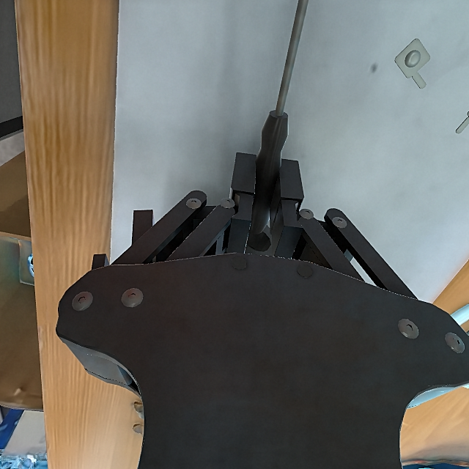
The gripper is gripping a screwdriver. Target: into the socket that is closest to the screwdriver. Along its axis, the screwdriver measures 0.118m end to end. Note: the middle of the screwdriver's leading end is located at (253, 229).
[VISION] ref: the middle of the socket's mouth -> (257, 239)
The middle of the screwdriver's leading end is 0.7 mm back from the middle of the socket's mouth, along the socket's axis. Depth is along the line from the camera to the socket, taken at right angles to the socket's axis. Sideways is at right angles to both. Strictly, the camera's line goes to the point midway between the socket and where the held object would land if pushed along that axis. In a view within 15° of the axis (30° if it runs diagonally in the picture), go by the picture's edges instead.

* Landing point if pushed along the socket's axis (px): (252, 230)

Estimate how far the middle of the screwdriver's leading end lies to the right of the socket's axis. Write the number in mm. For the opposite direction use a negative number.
-3.5

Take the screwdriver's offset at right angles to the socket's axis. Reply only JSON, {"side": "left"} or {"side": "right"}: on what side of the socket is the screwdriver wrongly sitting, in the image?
{"side": "left"}
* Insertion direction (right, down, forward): [-0.36, 0.64, 0.68]
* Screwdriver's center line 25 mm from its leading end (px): (264, 180)
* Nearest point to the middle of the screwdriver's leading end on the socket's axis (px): (257, 238)

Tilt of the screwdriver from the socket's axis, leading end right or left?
Right

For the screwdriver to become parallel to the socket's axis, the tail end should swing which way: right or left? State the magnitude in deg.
14° right
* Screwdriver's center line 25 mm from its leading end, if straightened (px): (280, 185)
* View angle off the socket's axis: 48°
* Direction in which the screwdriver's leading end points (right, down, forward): [-0.11, 0.70, 0.71]

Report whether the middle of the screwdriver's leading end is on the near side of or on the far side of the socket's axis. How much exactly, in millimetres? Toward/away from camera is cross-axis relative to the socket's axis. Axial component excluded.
3.4 mm to the far side
